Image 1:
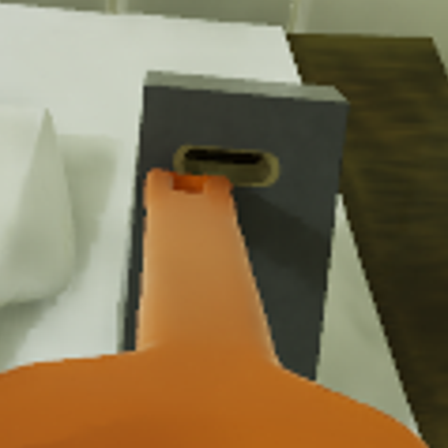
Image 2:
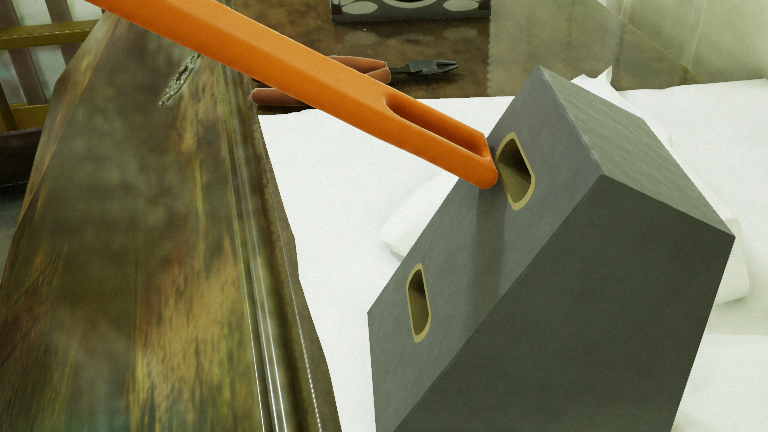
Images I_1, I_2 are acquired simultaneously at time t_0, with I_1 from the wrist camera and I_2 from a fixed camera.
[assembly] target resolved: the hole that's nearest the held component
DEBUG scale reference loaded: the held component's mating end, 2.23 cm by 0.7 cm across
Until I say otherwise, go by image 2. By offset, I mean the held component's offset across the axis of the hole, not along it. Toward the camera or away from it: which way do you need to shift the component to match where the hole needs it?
Toward
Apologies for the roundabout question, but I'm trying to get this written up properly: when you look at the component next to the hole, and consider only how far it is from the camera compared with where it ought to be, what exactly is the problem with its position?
It's too far from the camera
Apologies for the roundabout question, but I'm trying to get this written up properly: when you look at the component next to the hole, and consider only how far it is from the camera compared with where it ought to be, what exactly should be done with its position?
Move it closer to the camera
